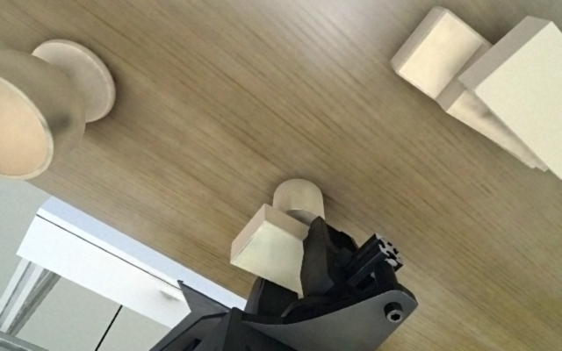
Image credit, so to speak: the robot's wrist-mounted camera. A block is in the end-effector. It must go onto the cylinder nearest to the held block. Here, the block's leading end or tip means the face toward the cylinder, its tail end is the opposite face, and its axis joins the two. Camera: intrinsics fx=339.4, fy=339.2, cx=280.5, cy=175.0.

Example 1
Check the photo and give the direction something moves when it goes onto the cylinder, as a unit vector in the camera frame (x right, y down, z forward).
[0.05, -0.53, 0.85]
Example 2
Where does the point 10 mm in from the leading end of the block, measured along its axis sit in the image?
(299, 262)
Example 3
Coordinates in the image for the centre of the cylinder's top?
(297, 231)
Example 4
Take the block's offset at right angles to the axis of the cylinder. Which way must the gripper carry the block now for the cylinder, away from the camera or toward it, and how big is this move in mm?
Toward the camera, 5.5 mm.
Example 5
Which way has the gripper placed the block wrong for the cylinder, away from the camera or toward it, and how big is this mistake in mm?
Away from the camera, 5.5 mm.
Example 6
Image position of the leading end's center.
(297, 248)
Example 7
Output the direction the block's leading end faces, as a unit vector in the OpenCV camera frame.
[-0.05, -0.51, 0.86]
